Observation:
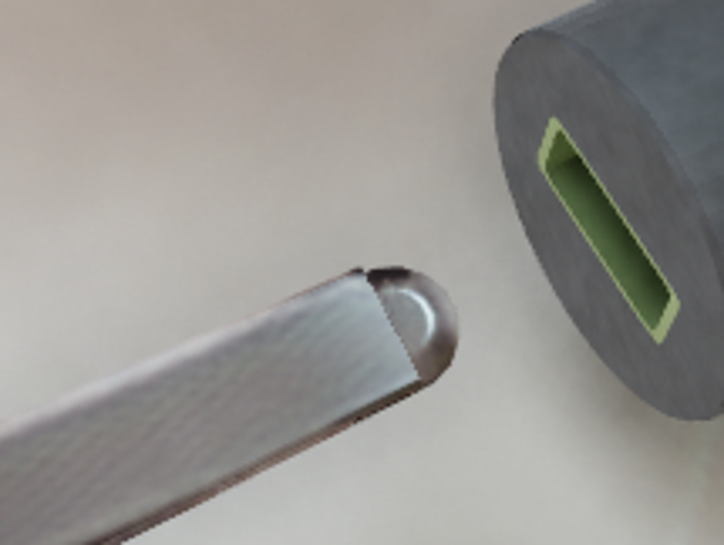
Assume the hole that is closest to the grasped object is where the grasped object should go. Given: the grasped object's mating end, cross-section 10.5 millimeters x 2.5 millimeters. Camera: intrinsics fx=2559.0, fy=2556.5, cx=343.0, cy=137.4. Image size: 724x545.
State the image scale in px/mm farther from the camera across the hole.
5.5
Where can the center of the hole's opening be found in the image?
(606, 230)
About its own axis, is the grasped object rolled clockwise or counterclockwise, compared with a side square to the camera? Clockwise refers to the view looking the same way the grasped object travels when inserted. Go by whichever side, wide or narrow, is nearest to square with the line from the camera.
Counterclockwise
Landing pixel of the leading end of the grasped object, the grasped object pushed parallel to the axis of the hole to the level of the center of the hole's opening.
(606, 224)
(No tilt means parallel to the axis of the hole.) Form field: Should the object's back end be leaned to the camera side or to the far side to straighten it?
The back end should be leaned 8° to the camera side.
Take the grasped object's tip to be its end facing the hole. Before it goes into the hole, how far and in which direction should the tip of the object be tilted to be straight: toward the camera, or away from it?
8° away from the camera
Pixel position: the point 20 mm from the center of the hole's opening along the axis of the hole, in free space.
(359, 350)
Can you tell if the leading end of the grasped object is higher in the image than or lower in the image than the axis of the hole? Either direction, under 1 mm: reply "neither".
neither
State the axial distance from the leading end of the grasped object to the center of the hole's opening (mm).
12.7 mm
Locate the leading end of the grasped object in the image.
(451, 300)
